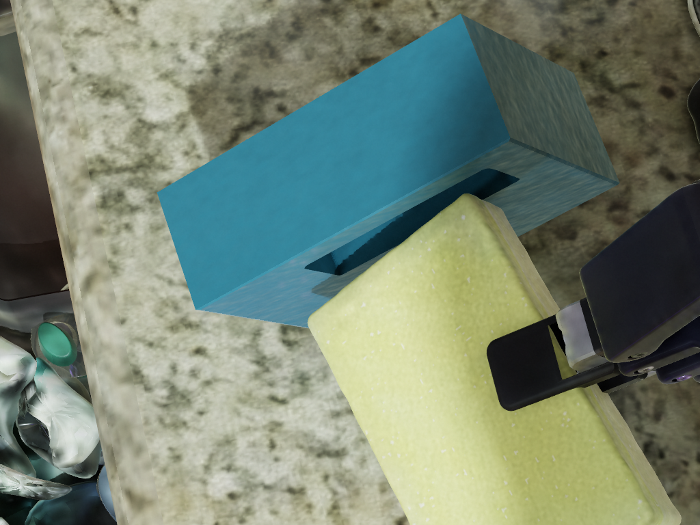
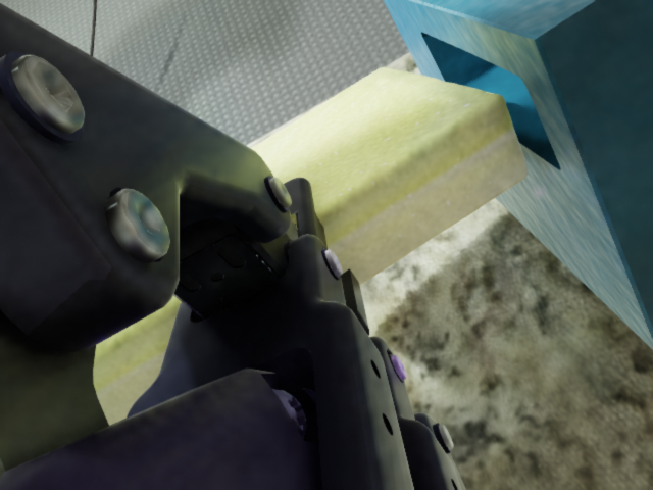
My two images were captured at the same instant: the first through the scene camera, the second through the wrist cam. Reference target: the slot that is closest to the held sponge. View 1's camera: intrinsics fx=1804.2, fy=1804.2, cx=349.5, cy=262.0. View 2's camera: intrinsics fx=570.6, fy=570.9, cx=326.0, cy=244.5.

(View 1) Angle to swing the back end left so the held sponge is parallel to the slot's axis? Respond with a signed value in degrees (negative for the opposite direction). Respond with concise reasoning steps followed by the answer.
Leading end at [400, 260]
50 mm back along its center line: [472, 391]
If it were straight, that would be at [454, 407]
The difference has a component of 22.0 px right
At about 3.32 px/mm, that's 22.0 / 3.32 = 6.6 mm
Its back end leans asin(6.6 / 50) = 8° that way, so its leading end points left
So: 8

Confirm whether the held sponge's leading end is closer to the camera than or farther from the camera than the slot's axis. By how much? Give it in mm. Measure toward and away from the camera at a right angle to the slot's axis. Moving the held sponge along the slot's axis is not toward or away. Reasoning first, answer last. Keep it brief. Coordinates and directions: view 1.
View 1: leading end at [400, 260], slot at [410, 223]
View 2: leading end at [448, 109], slot at [478, 88]
Let g be the gap along the axis, d the offset away from view 1's camera, and s the offset to the right in view 1
s ≈ -6.8 mm
In view 1 it looks 9.4 mm out along the axis: 0.95 g + 0.32 d = 9.4
In view 2 it looks 0.3 mm across the axis (down is positive): 0.69 d + 0.72 s = 0.3
Solving: g = 7.4 mm, d = 7.5 mm
So: Farther, 7.5 mm

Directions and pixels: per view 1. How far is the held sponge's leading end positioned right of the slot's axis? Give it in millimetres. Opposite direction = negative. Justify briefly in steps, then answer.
Leading end at [400, 260], slot at [410, 223]
Gap along the axis ≈ 7.4 mm
Pushed straight in, it lands at [392, 238]
Its miss has a component of 22.0 px left
Scale that way ≈ 3.22 px/mm
Offset = 22.0 / 3.22 = 6.8 mm
So: -6.8

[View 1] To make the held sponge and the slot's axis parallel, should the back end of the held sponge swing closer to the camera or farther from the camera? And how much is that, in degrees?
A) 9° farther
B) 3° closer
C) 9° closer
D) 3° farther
A
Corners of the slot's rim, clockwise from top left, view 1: [301, 267], [487, 166], [521, 179], [339, 276]
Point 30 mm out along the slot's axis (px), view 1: [443, 311]
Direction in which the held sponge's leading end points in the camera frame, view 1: [-0.42, -0.79, 0.45]
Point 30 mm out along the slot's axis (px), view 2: [378, 152]
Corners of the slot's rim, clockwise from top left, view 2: [419, 29], [522, 76], [562, 172], [452, 96]
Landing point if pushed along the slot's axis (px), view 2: [471, 94]

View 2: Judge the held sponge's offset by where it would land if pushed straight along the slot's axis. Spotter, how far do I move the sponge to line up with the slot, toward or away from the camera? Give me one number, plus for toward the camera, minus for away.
+10.3 mm
